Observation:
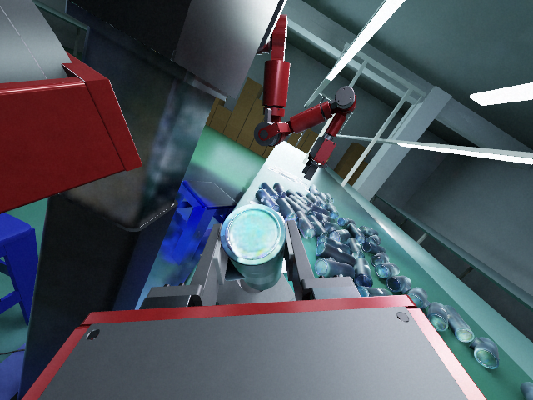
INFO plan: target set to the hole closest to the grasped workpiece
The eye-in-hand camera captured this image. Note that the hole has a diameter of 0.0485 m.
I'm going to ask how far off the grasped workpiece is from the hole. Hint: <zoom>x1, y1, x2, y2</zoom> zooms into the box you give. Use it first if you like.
<zoom>190, 180, 350, 340</zoom>
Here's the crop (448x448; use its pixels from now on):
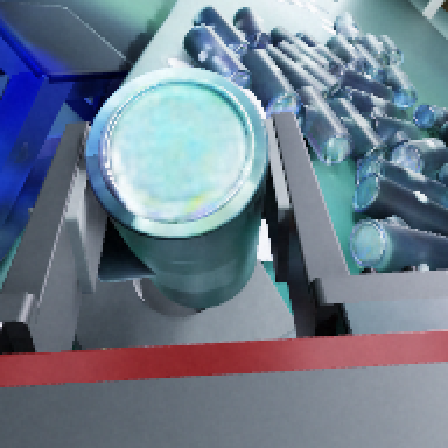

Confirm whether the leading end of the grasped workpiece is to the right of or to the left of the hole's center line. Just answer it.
Right

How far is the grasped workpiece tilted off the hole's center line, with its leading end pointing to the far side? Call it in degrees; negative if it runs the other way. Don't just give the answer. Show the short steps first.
If it were straight, the grasped workpiece would be seen about 17° from end-on
It's seen about 14° from end-on
Its rear end leans 17 - 14 = 3° to the near side, so its leading end points to the far side
So: +3

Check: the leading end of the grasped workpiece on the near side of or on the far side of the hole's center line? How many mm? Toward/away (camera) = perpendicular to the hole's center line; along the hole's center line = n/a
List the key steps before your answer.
Leading end at (201, 248), hole at (180, 263)
Gap along the axis ≈ 45.0 mm
Pushed straight in, it lands at (208, 276)
Its miss has a component of 21.1 px to the near side
Scale that way ≈ 2.09 px/mm
Offset = 21.1 / 2.09 = 10.1 mm
So: 10.1 mm to the near side
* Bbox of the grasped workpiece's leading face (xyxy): [145, 193, 257, 308]
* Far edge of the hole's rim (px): (166, 218)
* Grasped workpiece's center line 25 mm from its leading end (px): (197, 232)
